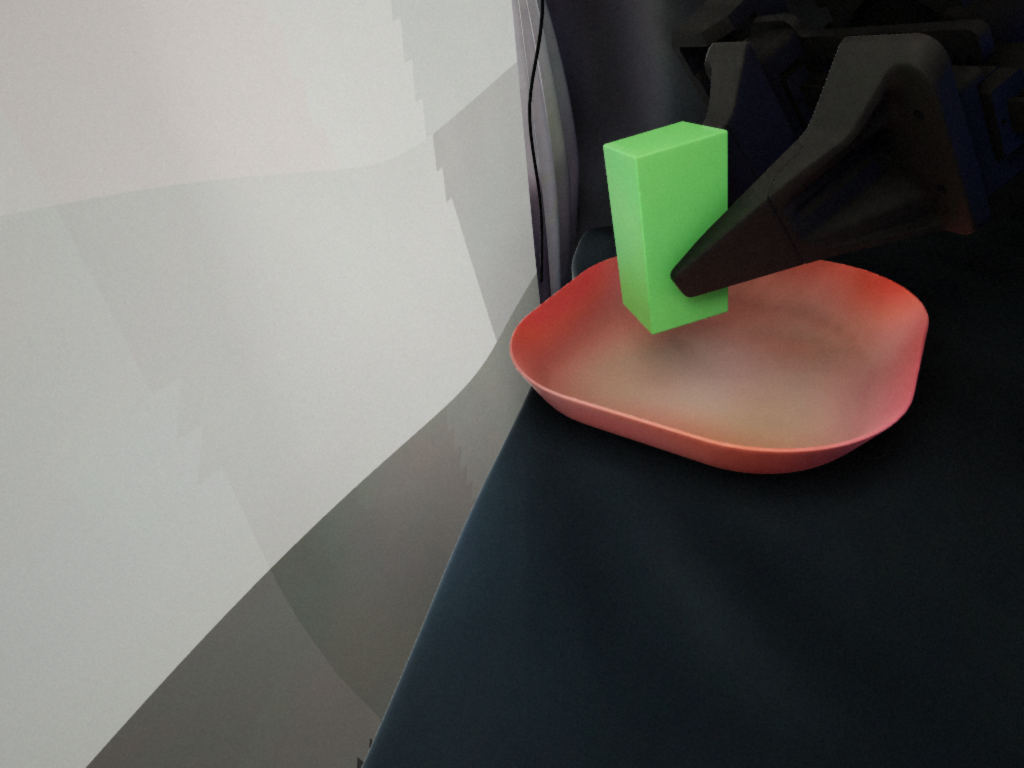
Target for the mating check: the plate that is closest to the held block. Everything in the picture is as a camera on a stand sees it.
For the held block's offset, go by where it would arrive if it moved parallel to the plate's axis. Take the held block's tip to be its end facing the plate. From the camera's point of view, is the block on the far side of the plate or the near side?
The near side
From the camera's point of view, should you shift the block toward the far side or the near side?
The far side
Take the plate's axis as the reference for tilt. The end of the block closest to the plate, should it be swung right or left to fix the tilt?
It should be swung left.
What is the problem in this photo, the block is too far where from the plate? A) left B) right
A
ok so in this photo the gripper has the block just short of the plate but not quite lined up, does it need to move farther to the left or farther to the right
farther to the right
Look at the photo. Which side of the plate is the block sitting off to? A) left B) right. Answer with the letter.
A
